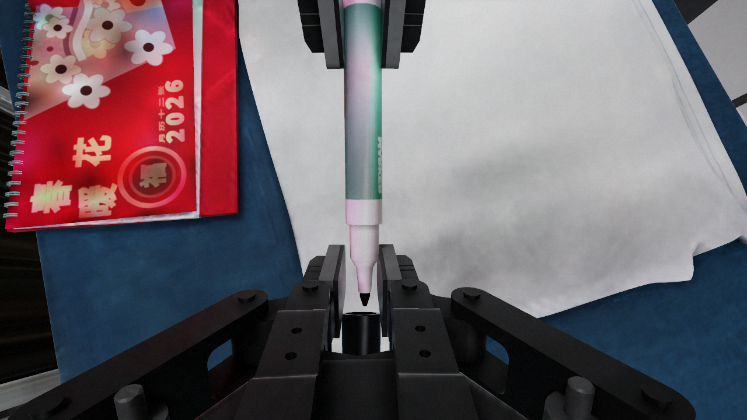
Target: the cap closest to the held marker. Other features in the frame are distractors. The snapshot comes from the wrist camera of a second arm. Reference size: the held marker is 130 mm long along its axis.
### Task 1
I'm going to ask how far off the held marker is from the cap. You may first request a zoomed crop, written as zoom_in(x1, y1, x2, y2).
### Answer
zoom_in(290, 220, 400, 330)
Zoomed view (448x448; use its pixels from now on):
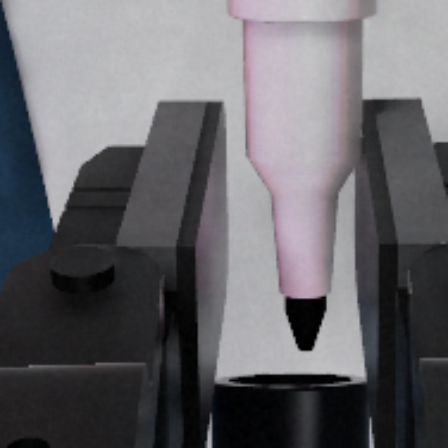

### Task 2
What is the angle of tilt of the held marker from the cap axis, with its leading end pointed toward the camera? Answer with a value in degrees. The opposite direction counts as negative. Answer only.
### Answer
-15

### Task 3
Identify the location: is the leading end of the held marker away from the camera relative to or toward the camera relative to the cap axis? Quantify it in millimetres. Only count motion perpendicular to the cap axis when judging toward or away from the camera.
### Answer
Hard to tell from this view: somewhere between 4.0 mm toward and 8.0 mm away. I'd look again from closer, or from another side.

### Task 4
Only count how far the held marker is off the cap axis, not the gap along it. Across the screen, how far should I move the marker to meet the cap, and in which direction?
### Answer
1.5 mm to the left

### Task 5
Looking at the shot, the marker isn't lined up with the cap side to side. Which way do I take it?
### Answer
Left

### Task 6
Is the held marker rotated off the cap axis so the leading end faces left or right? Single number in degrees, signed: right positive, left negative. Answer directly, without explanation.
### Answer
0
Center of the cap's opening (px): [290, 379]
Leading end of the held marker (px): [305, 348]
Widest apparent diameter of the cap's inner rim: 124 px
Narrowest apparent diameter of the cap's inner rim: 12 px
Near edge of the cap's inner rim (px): [290, 385]
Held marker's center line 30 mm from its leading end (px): [303, 54]
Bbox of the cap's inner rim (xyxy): [228, 374, 352, 385]
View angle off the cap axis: 85 degrees
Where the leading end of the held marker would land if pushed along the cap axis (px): [305, 379]
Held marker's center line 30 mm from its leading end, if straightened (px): [305, 53]
